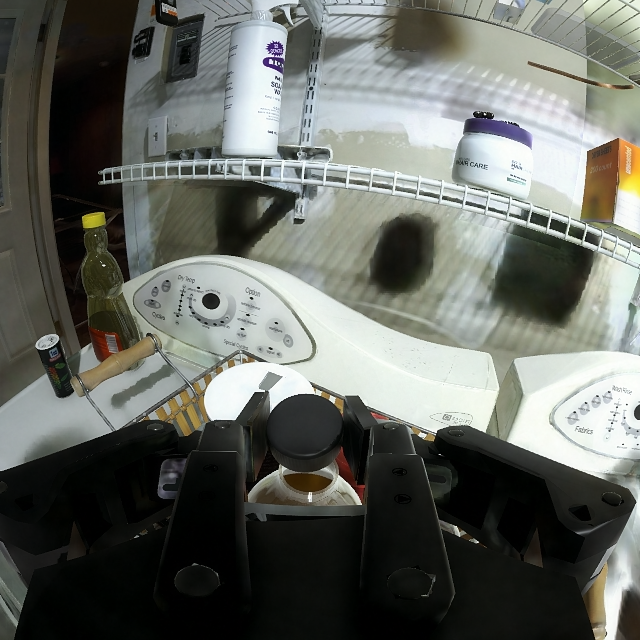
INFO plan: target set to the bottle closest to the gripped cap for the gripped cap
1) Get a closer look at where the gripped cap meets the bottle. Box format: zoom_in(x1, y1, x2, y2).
zoom_in(240, 390, 390, 540)
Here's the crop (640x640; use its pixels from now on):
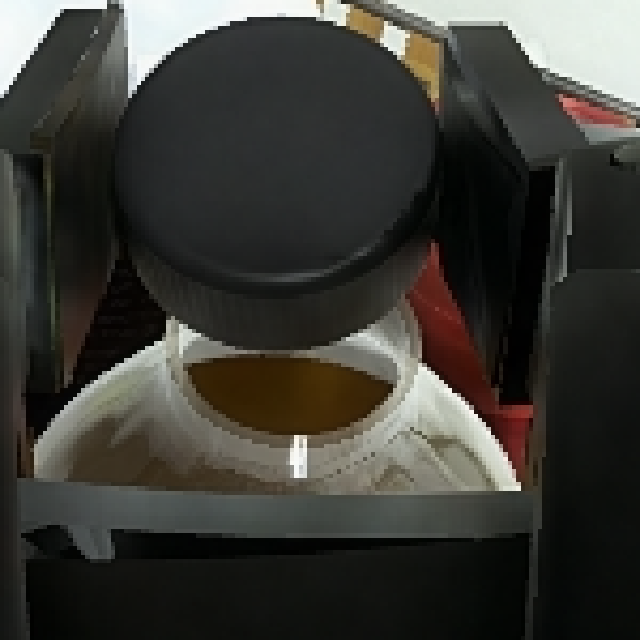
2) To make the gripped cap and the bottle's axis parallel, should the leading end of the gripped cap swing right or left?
Left
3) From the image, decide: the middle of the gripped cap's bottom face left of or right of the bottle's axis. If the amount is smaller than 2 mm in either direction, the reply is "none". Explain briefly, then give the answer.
Leading end at (281, 212), bottle at (293, 338)
Gap along the axis ≈ 15.4 mm
Pushed straight on, it lands at (270, 304)
Its miss has a component of 26.7 px left
Scale that way ≈ 9.83 px/mm
Offset = 26.7 / 9.83 = 2.7 mm
So: Left
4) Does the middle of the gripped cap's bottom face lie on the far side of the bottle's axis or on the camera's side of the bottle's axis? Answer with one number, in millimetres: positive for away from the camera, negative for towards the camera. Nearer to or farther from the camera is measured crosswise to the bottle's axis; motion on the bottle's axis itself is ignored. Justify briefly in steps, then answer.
Leading end at (281, 212), bottle at (293, 338)
Gap along the axis ≈ 15.4 mm
Pushed straight on, it lands at (270, 304)
Its miss has a component of 30.7 px away from the camera
Scale that way ≈ 7.75 px/mm
Offset = 30.7 / 7.75 = 4.0 mm
So: 4.0
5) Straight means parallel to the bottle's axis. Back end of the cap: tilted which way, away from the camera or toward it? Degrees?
Toward the camera, 12°
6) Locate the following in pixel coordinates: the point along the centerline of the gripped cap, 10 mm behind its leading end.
(280, 159)
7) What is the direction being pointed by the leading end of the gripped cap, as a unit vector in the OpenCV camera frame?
[-0.03, 0.77, 0.64]
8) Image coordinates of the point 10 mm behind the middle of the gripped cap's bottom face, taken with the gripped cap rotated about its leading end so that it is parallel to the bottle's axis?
(289, 142)
